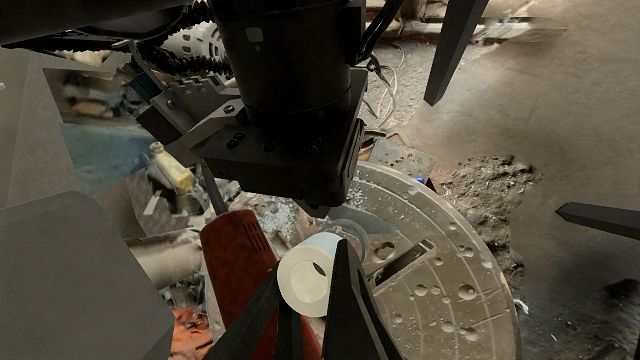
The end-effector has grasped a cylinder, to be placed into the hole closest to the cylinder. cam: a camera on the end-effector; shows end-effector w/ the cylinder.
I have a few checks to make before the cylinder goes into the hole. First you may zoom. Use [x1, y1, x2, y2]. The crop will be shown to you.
[280, 200, 390, 310]
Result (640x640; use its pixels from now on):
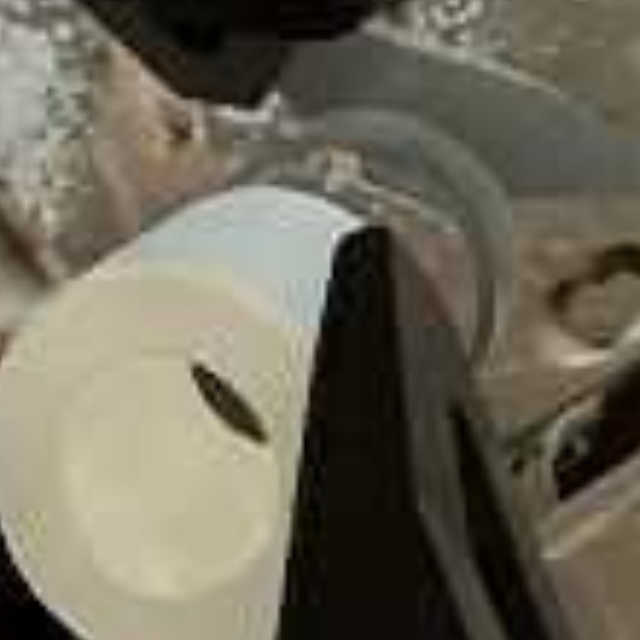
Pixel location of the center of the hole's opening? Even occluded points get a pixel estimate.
(340, 288)
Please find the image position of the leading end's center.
(277, 350)
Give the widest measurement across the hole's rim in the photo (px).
285
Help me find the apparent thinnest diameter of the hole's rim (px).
256
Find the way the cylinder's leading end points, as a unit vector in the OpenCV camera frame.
[0.32, 0.00, 0.95]
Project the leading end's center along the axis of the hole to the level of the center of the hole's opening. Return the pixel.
(355, 266)
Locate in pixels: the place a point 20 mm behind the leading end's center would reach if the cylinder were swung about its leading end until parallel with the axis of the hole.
(211, 421)
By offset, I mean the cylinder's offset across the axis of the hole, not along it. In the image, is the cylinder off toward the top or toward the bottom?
Top
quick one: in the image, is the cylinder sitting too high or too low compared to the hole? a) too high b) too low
a
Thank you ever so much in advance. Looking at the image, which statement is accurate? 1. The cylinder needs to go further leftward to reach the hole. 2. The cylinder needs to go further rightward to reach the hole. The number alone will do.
1
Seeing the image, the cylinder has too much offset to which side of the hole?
The right
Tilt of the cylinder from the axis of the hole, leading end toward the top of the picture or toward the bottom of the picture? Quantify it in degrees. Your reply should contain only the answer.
0°
